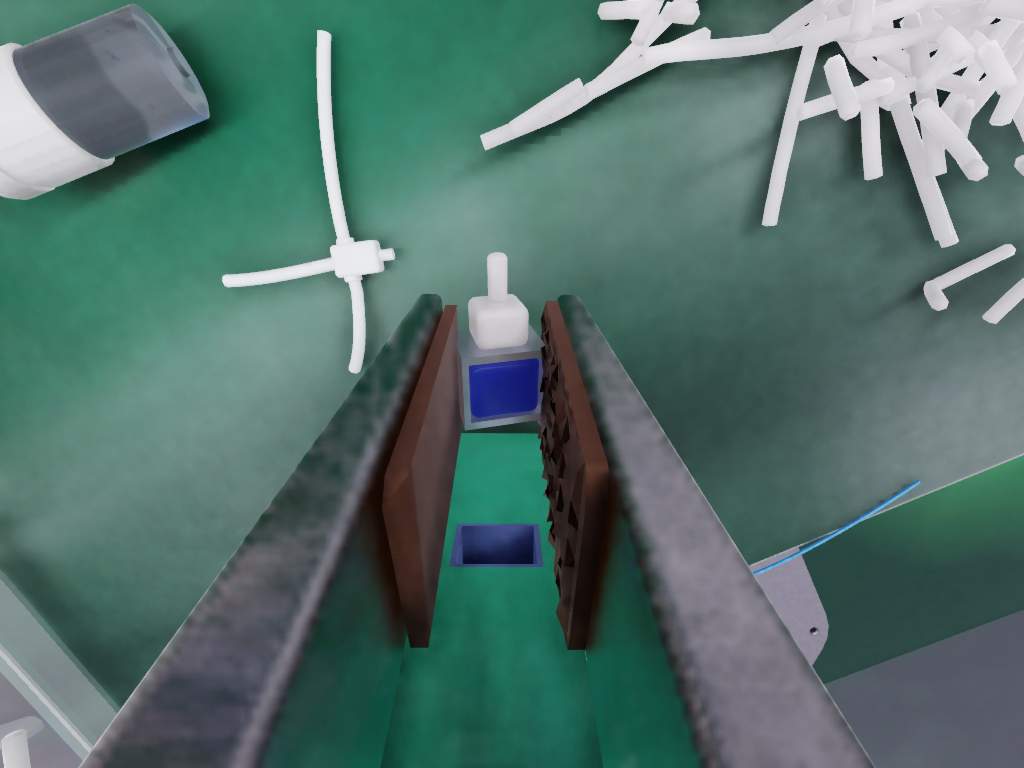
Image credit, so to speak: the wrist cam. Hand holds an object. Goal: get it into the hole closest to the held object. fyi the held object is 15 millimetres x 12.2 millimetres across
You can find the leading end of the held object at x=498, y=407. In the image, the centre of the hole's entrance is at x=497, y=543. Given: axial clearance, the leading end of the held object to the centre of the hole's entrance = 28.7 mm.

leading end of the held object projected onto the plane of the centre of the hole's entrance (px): x=498, y=538
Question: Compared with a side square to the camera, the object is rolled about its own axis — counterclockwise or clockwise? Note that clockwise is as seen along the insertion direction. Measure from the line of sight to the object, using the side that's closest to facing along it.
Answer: counterclockwise
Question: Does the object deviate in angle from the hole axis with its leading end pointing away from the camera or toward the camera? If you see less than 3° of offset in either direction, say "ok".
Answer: away
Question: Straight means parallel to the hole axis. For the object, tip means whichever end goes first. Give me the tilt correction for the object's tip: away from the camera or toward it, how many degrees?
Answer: Toward the camera, 13°
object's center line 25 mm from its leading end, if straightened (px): x=498, y=272
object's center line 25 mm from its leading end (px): x=497, y=278
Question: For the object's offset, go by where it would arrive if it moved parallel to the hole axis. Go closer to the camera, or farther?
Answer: Closer.
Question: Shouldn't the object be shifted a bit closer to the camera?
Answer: Yes
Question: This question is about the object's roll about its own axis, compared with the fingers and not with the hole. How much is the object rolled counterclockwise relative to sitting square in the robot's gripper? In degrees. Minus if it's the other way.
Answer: 15
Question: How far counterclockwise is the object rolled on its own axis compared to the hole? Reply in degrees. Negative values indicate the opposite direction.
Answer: 15
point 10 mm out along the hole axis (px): x=496, y=499
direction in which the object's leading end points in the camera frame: [-0.01, 0.88, 0.48]
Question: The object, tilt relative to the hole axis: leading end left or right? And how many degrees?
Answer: 0°
